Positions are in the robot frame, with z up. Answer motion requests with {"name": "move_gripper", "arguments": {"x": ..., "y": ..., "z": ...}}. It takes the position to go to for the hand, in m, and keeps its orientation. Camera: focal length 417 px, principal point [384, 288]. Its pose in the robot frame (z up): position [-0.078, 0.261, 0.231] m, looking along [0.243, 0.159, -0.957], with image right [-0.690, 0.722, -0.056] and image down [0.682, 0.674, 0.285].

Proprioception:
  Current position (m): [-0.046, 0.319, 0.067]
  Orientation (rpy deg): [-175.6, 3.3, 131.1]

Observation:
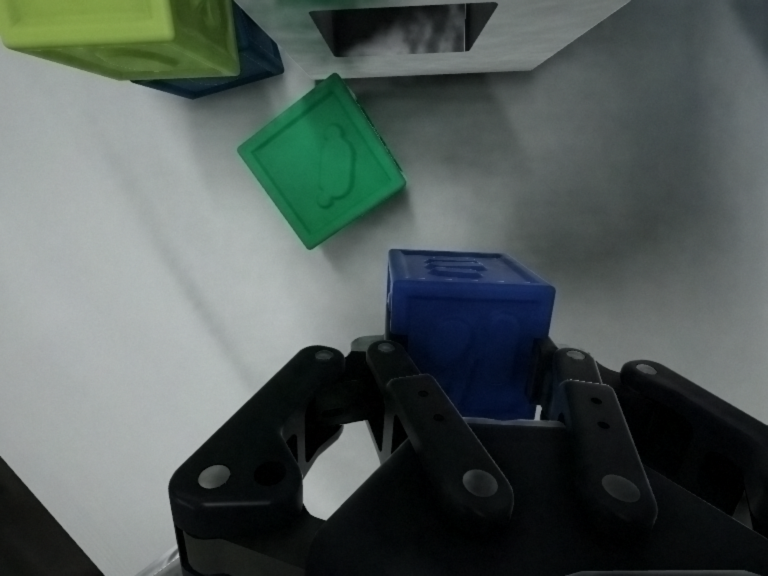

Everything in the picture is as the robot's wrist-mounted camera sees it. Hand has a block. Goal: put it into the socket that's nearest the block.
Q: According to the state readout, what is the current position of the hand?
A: [-0.046, 0.319, 0.067]
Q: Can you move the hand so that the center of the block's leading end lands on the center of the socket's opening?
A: {"name": "move_gripper", "arguments": {"x": -0.088, "y": 0.247, "z": 0.059}}
